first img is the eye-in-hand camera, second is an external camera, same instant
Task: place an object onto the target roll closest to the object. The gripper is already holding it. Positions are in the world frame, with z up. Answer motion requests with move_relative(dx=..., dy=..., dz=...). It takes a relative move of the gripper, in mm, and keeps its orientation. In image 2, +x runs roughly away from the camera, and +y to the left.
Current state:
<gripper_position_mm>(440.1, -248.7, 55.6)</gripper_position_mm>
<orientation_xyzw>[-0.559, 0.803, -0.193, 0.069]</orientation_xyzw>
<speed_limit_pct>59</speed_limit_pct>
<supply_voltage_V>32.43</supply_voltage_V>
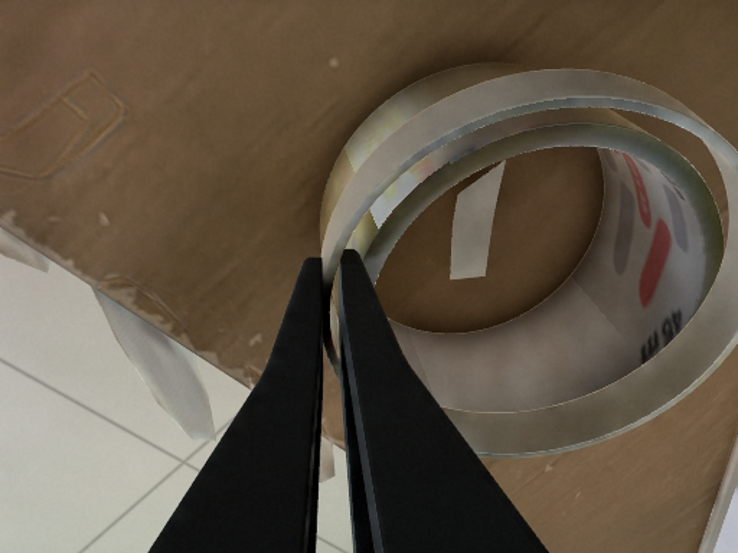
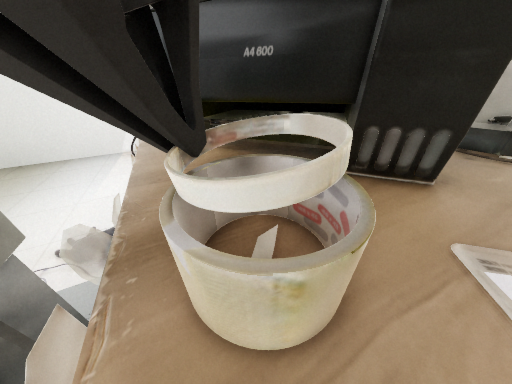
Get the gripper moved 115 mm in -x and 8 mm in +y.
move_relative(dx=-115.0, dy=8.0, dz=0.0)
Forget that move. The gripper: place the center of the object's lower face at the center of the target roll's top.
move_relative(dx=-16.9, dy=-1.9, dz=-6.8)
